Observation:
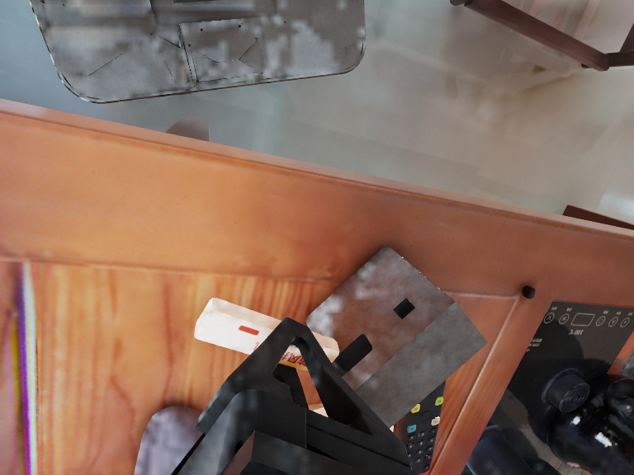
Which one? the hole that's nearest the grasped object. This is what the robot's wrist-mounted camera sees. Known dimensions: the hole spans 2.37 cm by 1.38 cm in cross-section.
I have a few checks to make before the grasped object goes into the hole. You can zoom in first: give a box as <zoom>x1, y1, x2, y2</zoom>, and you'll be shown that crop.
<zoom>160, 220, 360, 420</zoom>
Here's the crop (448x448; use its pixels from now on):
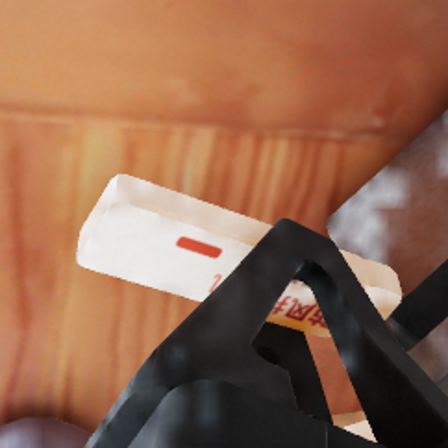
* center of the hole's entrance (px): (430, 302)
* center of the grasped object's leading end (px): (380, 309)
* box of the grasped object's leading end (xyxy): [358, 272, 405, 344]
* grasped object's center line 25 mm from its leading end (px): (292, 280)
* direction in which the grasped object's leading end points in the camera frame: [0.83, 0.40, 0.39]
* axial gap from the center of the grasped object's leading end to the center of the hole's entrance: 6 mm
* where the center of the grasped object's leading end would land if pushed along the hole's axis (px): (394, 319)
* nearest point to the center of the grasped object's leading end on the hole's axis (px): (417, 291)
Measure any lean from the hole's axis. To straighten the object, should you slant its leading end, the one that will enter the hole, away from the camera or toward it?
away
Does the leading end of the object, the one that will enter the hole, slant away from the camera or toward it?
toward
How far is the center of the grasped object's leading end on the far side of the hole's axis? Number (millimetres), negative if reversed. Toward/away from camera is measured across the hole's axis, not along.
7
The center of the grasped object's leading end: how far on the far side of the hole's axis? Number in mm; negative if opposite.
7
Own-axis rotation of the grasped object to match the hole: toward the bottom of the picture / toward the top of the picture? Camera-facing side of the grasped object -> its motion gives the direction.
up
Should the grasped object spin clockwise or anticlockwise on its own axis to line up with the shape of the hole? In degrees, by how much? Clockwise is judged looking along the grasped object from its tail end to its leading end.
9° anticlockwise
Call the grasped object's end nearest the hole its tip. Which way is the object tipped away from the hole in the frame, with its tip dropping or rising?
rising
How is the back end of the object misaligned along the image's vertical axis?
Tilted down
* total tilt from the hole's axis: 18°
